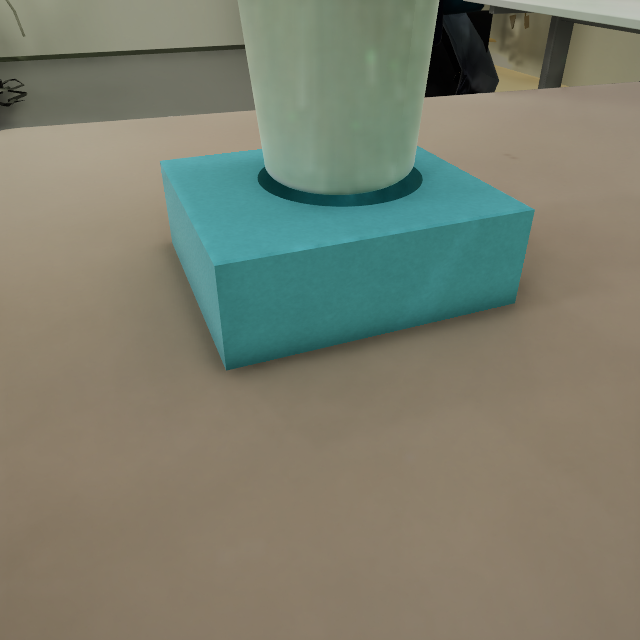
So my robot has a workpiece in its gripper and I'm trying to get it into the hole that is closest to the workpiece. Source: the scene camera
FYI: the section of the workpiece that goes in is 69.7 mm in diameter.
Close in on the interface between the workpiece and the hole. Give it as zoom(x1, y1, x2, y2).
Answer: zoom(180, 0, 500, 320)
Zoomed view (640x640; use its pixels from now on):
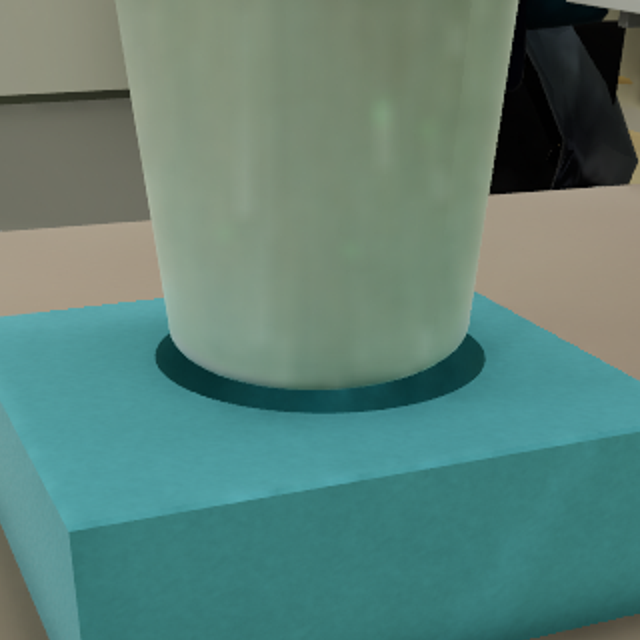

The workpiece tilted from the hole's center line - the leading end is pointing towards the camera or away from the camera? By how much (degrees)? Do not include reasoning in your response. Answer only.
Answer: 5° away

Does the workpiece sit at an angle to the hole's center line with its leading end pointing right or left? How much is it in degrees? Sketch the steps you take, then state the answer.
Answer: Leading end at (318, 329)
50 mm back along its center line: (316, 82)
If it were straight, that would be at (322, 78)
The difference has a component of 5.7 px left
At about 5.14 px/mm, that's 5.7 / 5.14 = 1.1 mm
Its back end leans asin(1.1 / 50) = 1° that way, so its leading end points right
Answer: 1° right
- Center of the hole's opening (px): (319, 350)
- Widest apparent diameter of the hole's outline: 330 px
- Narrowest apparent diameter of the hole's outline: 112 px
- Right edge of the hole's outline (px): (484, 352)
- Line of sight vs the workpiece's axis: 67°
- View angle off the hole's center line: 71°
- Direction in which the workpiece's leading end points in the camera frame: [0.03, 0.79, 0.61]
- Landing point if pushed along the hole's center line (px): (318, 349)
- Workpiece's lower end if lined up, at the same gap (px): (319, 330)
